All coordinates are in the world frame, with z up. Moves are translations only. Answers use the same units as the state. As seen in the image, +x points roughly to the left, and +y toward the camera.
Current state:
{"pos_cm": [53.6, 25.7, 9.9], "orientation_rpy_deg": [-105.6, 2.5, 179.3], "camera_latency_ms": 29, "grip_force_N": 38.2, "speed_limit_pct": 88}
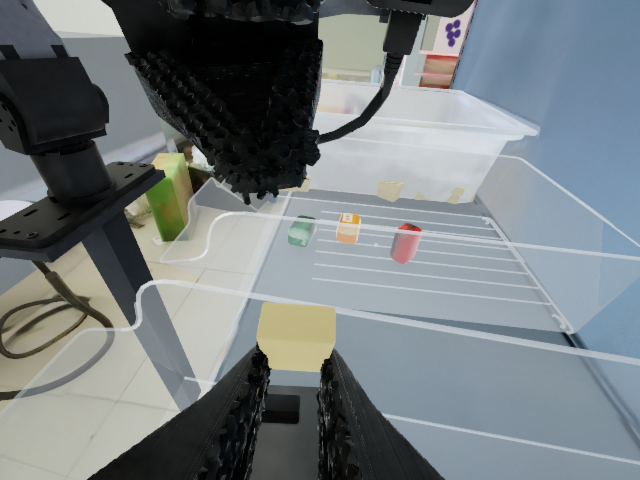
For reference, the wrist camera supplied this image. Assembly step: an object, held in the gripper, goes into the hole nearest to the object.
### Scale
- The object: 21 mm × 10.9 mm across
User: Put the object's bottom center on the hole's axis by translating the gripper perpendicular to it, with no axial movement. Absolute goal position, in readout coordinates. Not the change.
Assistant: [54.6, 25.4, 9.9]

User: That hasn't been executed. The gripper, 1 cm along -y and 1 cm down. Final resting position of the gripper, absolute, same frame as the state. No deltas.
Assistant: [53.6, 24.7, 8.9]
